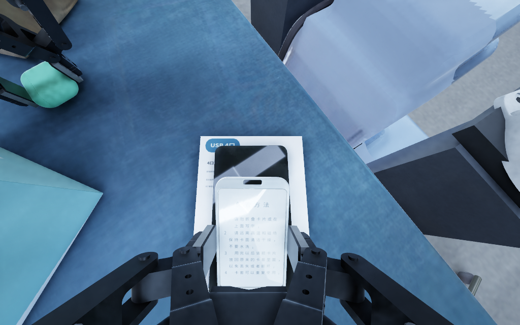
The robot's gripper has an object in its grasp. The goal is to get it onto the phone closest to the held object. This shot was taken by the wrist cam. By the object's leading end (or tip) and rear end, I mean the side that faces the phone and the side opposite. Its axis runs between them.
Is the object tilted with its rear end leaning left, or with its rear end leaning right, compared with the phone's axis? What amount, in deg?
Left, 0.5°
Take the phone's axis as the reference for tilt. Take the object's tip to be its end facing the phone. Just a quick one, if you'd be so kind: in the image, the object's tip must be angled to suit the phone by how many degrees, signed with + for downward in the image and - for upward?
+23.7°
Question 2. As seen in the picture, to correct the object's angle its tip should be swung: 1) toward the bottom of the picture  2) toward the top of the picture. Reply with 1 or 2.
1
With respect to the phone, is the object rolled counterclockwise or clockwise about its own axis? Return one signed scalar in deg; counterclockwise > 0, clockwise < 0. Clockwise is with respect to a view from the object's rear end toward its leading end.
-1.4
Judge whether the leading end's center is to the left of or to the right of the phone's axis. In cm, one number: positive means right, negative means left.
0.05
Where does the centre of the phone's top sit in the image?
(251, 231)
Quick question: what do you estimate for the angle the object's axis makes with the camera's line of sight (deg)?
30.5°
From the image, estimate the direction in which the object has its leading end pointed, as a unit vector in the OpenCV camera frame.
[-0.02, -0.16, 0.99]
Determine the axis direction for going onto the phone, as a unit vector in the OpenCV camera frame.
[-0.03, 0.25, 0.97]
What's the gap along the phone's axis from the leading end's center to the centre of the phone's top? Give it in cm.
Unclear when looking along the axis: probably 1.30 to 3.20 cm. A look from the side would help.
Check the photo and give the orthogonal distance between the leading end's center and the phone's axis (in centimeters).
0.08 cm
